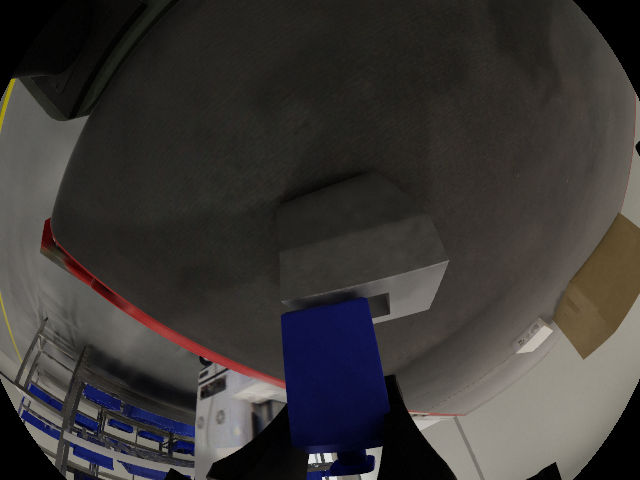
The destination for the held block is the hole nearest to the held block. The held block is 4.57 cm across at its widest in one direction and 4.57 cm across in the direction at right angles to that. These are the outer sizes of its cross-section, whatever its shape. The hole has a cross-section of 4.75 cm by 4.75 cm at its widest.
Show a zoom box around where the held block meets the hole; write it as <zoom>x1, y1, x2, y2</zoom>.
<zoom>170, 150, 500, 480</zoom>
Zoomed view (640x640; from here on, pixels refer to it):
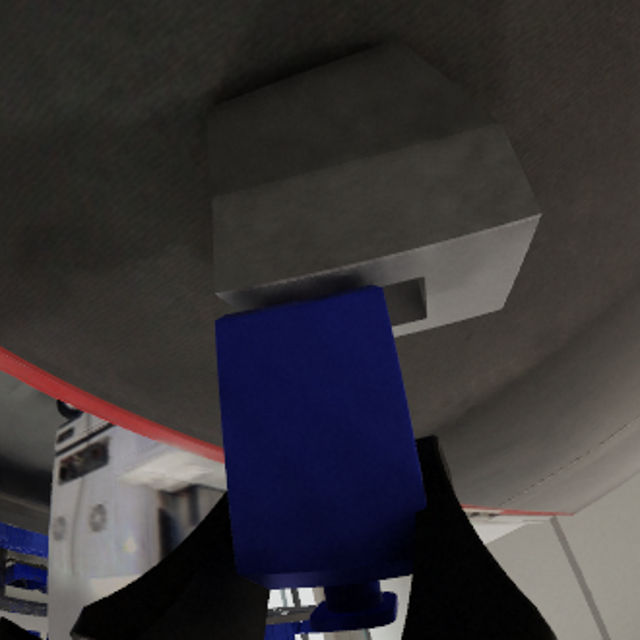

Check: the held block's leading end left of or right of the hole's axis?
left

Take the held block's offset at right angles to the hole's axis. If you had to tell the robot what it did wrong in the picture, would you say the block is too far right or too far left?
I'd say it's too far left.

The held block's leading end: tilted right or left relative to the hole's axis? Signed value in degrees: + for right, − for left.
-1

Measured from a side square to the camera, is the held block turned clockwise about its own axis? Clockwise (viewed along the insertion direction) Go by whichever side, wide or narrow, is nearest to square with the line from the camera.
no

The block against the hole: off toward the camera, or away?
toward the camera

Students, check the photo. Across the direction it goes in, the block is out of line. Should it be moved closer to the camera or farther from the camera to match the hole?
Farther

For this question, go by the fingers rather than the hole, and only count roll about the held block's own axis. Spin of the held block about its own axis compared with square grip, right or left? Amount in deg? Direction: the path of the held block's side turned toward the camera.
right, 10°

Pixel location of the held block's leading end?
(312, 322)

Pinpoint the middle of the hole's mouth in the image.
(358, 316)

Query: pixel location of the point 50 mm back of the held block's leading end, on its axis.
(337, 487)

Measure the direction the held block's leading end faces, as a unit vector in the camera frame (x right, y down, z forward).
[-0.12, -0.79, 0.60]

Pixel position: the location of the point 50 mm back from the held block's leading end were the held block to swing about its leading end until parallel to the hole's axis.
(335, 487)

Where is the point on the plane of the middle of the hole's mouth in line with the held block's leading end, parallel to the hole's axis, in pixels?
(310, 306)
